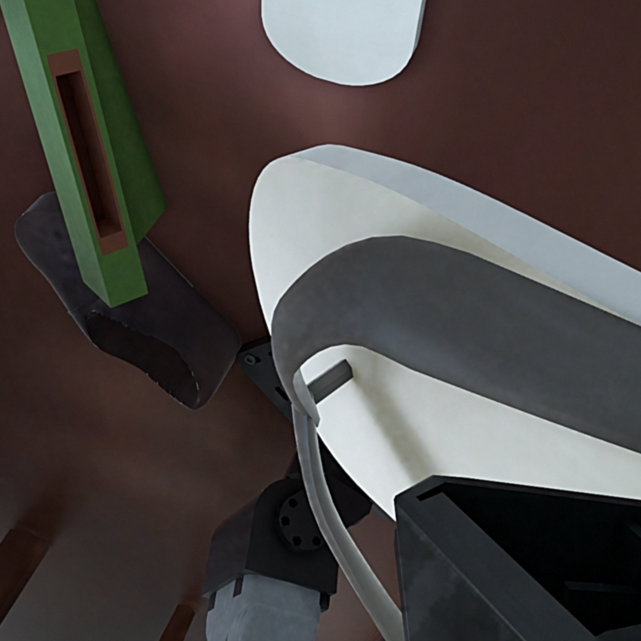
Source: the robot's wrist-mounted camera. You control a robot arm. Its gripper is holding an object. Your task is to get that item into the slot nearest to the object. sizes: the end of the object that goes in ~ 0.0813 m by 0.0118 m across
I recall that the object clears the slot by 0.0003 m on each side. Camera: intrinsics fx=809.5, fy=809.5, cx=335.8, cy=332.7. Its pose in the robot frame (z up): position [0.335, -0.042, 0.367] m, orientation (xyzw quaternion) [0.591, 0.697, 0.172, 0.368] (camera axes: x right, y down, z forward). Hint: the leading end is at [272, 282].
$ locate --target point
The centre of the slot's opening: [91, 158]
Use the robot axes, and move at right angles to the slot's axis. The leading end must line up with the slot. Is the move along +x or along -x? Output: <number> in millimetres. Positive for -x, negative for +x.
-5.8

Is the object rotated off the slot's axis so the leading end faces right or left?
right

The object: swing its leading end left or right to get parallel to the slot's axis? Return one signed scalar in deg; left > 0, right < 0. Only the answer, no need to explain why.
5

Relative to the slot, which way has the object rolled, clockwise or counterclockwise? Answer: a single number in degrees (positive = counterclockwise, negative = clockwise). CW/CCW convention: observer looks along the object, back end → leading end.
1

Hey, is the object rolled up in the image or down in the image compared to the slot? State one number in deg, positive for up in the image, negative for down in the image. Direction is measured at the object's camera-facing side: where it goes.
-1

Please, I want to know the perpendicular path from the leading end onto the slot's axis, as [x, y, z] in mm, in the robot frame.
[5.8, 5.8, -5.4]

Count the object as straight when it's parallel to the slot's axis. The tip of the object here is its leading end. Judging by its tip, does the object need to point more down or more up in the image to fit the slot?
up

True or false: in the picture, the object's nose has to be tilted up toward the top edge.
True

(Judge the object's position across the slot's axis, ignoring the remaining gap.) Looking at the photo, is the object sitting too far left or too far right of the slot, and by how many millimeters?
Too far left, 8.6 mm

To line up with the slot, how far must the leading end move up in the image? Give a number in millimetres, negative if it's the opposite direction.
-4.7

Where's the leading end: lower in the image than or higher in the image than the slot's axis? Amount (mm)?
4.7 mm higher

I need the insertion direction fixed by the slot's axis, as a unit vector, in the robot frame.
[0.26, -0.79, -0.56]

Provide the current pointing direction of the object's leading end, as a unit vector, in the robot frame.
[0.36, -0.71, -0.60]
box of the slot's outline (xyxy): [54, 70, 122, 238]
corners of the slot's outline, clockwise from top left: [54, 76], [81, 70], [122, 230], [100, 238]
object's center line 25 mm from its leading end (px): [310, 305]
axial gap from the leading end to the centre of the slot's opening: 182.3 mm
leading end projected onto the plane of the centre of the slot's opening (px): [72, 151]
